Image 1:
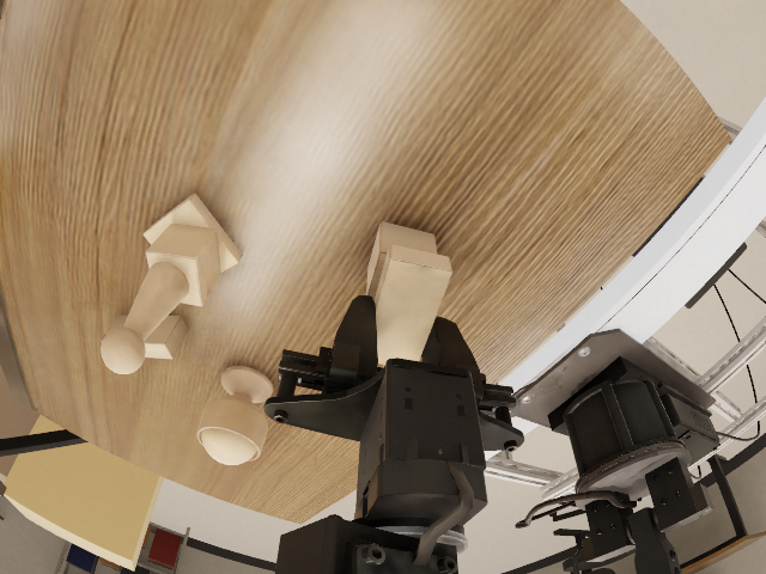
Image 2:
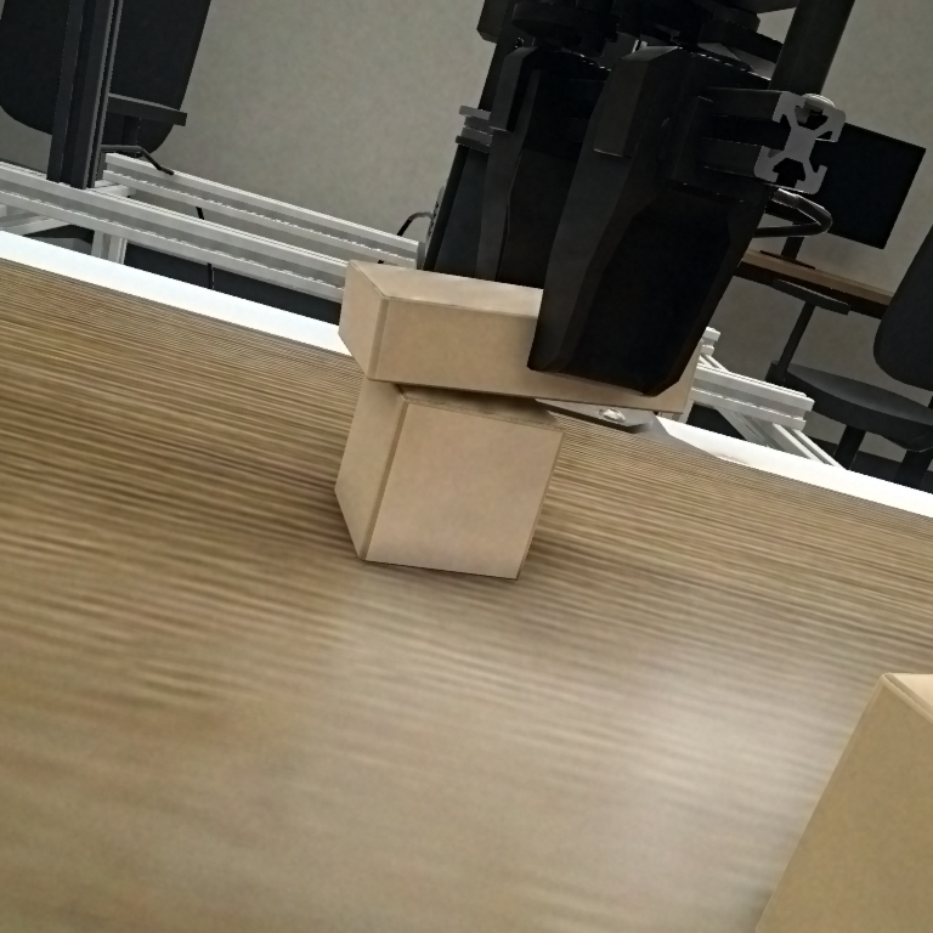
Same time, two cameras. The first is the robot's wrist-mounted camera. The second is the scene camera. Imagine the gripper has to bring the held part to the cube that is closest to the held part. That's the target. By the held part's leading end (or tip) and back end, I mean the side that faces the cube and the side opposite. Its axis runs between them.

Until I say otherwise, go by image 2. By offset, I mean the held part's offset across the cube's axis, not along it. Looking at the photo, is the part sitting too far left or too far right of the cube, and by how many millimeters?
Too far right, 7 mm
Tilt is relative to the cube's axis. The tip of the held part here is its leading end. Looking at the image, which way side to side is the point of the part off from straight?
Right
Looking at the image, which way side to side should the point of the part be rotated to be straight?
Left
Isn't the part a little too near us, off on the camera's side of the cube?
No
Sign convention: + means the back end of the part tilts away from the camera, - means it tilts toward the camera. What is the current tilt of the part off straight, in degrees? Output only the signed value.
-2
